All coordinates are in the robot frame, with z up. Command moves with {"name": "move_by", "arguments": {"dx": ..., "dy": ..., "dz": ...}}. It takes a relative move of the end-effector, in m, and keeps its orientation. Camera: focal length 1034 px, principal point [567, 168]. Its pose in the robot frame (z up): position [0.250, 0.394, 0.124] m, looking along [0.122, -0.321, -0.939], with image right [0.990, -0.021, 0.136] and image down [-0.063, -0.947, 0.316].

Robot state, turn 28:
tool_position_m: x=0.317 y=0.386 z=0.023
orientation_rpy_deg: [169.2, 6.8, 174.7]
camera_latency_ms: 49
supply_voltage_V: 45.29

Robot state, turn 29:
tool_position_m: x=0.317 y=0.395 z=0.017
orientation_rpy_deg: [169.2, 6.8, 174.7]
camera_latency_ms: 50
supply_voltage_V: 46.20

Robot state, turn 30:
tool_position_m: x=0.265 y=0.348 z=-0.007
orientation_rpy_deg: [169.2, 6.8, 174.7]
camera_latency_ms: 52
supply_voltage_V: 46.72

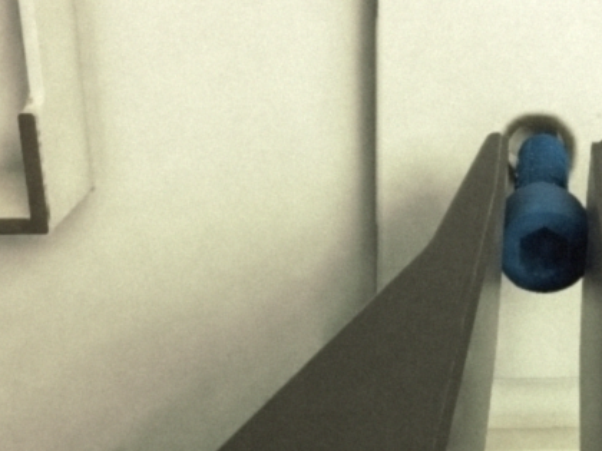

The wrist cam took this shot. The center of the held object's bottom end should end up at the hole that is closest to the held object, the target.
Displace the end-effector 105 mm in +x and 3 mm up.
{"name": "move_by", "arguments": {"dx": 0.105, "dy": 0.000, "dz": 0.003}}
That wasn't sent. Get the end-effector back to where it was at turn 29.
{"name": "move_by", "arguments": {"dx": 0.052, "dy": 0.047, "dz": 0.024}}
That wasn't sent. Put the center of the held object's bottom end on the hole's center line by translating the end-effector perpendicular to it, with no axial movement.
{"name": "move_by", "arguments": {"dx": -0.001, "dy": 0.000, "dz": 0.000}}
